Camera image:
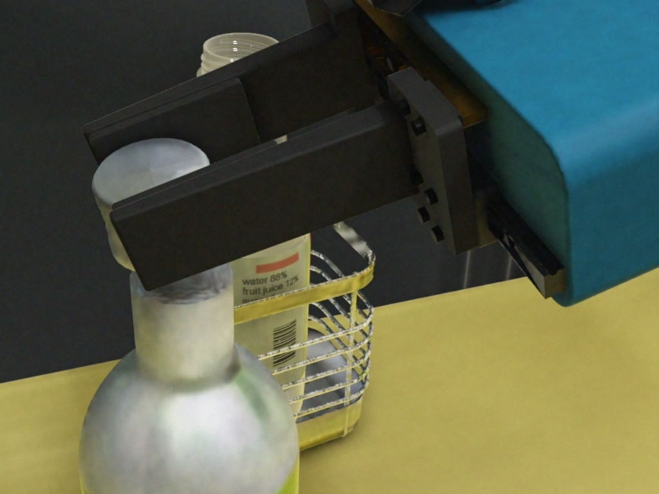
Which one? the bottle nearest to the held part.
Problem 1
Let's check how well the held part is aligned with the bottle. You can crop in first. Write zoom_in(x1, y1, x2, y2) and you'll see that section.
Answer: zoom_in(40, 120, 250, 330)
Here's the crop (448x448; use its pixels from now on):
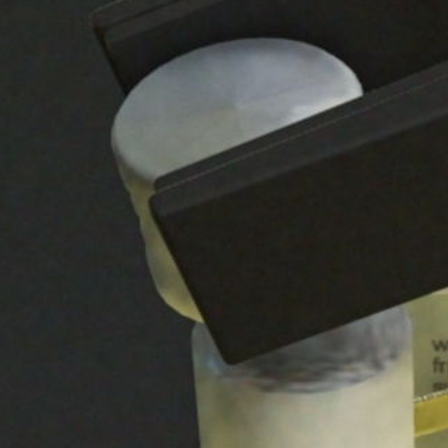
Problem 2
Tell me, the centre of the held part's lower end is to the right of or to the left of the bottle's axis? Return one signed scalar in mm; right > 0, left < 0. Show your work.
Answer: Leading end at [273, 254], bottle at [302, 333]
Gap along the axis ≈ 11.0 mm
Pushed straight on, it lands at [277, 329]
Its miss has a component of 25.0 px left
Scale that way ≈ 8.17 px/mm
Offset = 25.0 / 8.17 = 3.1 mm
Answer: -3.1
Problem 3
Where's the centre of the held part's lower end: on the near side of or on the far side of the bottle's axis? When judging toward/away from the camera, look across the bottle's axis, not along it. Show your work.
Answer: Leading end at [273, 254], bottle at [302, 333]
Gap along the axis ≈ 11.0 mm
Pushed straight on, it lands at [277, 329]
Its miss has a component of 5.5 px to the far side
Scale that way ≈ 4.48 px/mm
Offset = 5.5 / 4.48 = 1.2 mm
Answer: far side
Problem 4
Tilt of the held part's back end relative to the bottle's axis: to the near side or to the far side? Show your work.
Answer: If it were straight, the held part would be seen about 58° from end-on
It's seen about 51° from end-on
Its back end leans 58 - 51 = 7° to the near side, so its leading end points to the far side
Answer: near side
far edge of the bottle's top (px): [299, 274]
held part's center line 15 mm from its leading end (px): [248, 156]
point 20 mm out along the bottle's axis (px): [295, 193]
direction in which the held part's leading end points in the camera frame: [0.08, 0.75, 0.65]
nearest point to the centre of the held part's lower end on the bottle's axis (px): [298, 258]
